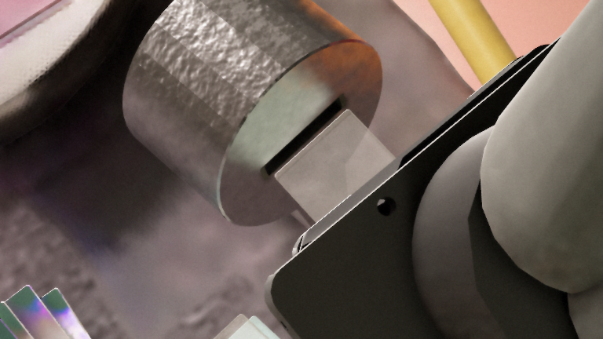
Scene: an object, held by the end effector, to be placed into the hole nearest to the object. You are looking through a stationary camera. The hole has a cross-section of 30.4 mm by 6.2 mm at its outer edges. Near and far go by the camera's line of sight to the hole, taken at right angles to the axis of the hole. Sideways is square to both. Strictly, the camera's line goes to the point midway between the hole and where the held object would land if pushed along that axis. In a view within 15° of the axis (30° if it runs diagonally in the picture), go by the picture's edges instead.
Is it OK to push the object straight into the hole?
No. Tilt the object's rear end 7° up in the image and 10° toward the camera, pivoting on its leading end. Turn it 10° clockwise, as seen from its rear end. Then push it straight in.
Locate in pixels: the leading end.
(311, 143)
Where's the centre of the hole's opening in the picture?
(303, 136)
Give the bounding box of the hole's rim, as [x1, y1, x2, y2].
[264, 97, 342, 176]
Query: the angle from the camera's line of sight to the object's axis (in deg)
72°
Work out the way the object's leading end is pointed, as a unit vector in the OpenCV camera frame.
[-0.65, -0.70, 0.31]
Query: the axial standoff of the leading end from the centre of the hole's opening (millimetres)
4 mm
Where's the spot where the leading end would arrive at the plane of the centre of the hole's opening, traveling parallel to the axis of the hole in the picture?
(303, 136)
